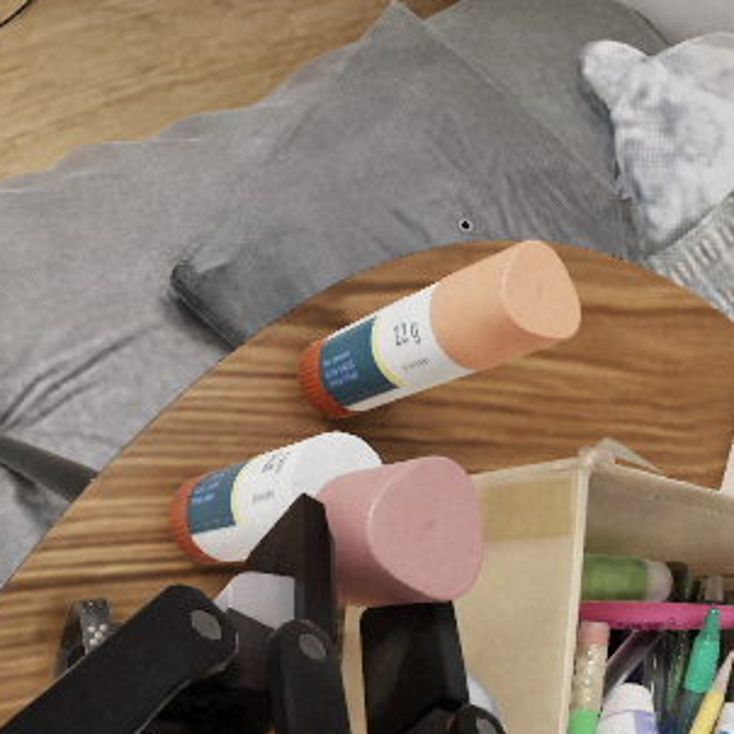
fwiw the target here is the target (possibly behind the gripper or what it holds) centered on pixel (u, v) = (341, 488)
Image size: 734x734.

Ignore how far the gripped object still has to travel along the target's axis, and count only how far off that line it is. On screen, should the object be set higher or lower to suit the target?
higher
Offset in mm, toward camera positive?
13 mm
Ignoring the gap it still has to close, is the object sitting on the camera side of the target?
Yes
